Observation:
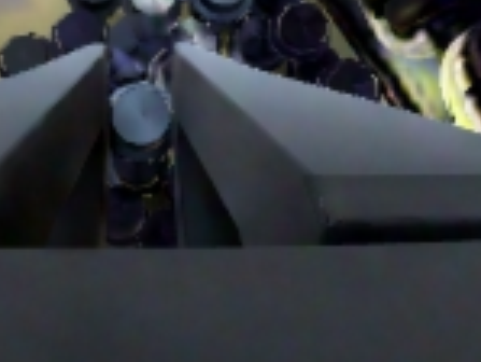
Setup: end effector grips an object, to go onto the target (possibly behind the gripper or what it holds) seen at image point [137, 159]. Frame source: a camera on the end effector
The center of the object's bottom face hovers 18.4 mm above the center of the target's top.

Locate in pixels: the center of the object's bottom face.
(140, 123)
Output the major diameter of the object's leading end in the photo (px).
81 px
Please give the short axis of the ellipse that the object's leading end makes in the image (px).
77 px
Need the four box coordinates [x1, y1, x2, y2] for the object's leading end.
[100, 85, 180, 162]
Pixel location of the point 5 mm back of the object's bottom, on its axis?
(140, 115)
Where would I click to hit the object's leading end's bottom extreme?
(140, 163)
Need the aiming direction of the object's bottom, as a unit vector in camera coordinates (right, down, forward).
[0.03, 0.19, 0.98]
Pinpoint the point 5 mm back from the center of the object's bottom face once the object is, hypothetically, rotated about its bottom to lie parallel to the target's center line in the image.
(141, 114)
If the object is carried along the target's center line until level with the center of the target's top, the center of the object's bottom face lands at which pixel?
(138, 151)
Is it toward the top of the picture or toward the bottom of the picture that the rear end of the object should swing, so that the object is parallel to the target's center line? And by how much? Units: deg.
Unclear from this view: somewhere between 13.0° up and 16.0° down. A closer look or another angle would help.
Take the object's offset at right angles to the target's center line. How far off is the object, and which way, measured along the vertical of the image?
1.5 mm toward the top
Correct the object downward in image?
Yes
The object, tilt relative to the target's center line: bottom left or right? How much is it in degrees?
Can't tell exactly from this view: somewhere between 10.0° left and 18.0° right. I'd look again from closer, or from another side.
